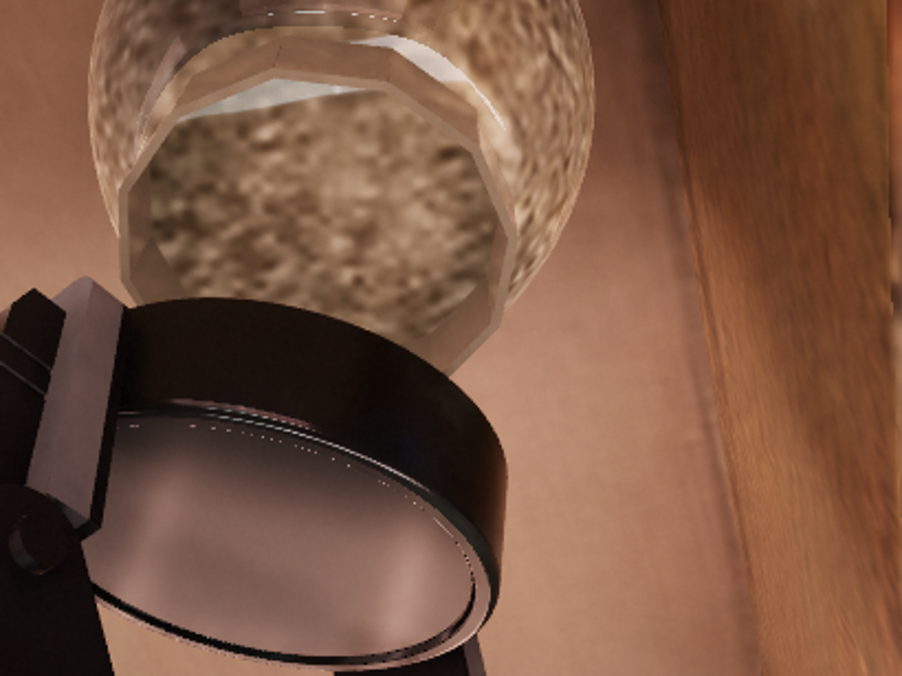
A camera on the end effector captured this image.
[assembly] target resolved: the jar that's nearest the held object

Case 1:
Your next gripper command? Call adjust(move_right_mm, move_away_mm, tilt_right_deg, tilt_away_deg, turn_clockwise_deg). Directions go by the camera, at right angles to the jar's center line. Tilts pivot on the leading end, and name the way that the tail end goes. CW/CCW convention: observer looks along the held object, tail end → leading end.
adjust(-0.2, -22.4, 3, -15, 0)

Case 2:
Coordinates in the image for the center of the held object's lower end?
(274, 453)

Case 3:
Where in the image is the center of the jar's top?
(313, 260)

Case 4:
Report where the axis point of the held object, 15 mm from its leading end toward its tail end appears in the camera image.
(248, 549)

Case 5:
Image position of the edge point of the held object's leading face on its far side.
(255, 558)

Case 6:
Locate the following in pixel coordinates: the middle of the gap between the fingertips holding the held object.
(243, 473)

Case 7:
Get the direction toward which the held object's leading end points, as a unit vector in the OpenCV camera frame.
[0.18, -0.69, 0.71]

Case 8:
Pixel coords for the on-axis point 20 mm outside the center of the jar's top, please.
(296, 342)

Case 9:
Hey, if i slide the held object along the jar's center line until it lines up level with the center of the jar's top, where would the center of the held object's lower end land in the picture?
(290, 379)
